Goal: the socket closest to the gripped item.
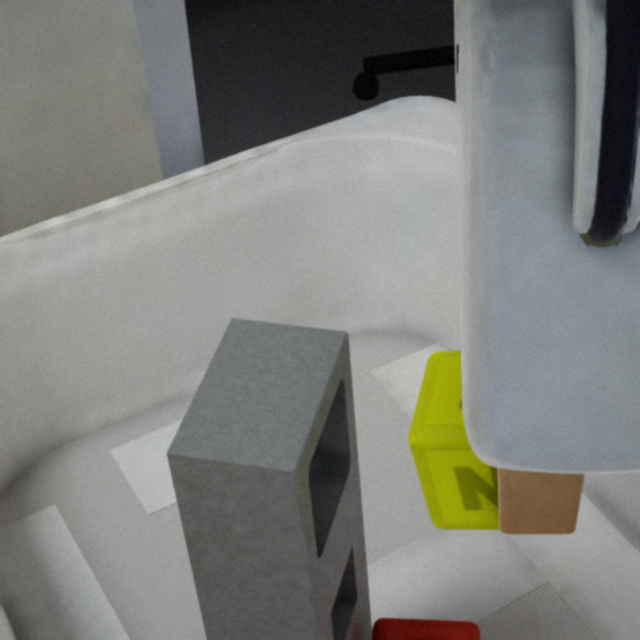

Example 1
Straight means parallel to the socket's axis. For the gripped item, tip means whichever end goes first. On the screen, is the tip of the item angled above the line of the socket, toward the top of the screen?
No
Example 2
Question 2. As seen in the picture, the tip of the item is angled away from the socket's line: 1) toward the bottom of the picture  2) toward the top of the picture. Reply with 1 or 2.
1
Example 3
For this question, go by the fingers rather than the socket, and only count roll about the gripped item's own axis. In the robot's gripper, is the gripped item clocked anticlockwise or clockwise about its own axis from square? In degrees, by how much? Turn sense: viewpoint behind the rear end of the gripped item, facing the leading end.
1° clockwise
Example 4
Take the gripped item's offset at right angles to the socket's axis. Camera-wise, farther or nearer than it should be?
Nearer
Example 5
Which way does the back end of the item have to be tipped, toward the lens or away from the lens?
Away from the lens
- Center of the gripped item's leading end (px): [428, 439]
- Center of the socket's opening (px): [330, 468]
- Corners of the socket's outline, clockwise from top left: [343, 373], [351, 466], [318, 564], [307, 470]
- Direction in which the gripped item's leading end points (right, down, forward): [-0.94, 0.05, 0.33]
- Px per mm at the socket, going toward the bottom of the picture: 3.7
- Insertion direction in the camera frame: [-0.96, -0.11, 0.24]
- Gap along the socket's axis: 27.7 mm
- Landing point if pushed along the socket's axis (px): [325, 425]
